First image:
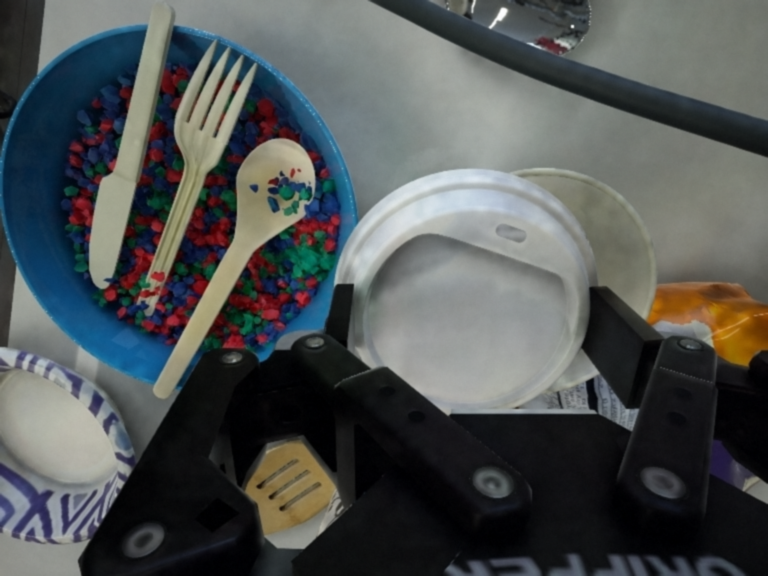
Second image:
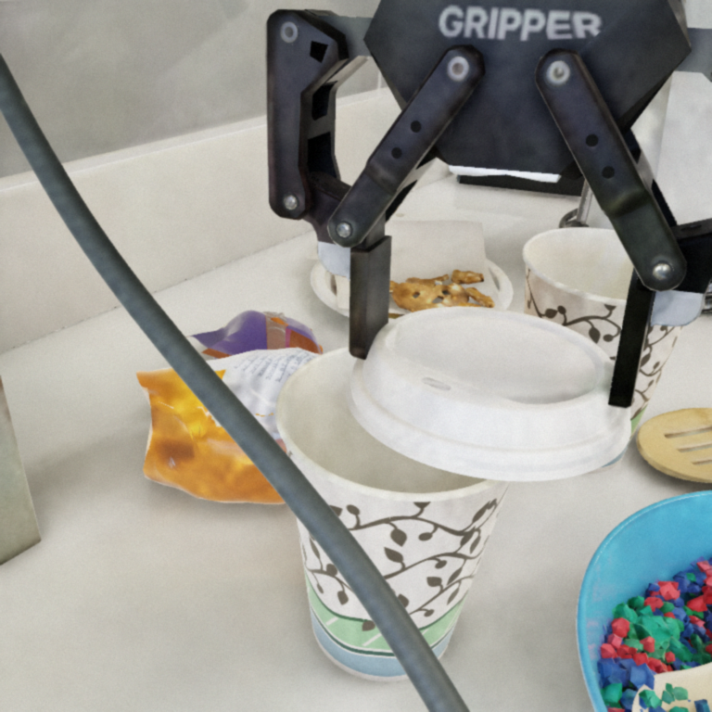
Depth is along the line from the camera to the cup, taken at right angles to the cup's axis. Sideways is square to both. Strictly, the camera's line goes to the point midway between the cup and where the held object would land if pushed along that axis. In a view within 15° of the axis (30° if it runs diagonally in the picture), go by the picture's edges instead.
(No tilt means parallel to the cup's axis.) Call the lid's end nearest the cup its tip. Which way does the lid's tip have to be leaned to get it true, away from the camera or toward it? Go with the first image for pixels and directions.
Away
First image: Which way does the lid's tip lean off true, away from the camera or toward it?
Toward
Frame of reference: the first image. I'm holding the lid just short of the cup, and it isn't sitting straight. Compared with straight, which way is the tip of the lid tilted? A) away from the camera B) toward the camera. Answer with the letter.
B
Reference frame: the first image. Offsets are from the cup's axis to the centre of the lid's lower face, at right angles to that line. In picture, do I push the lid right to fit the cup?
Yes
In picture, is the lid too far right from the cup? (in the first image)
No
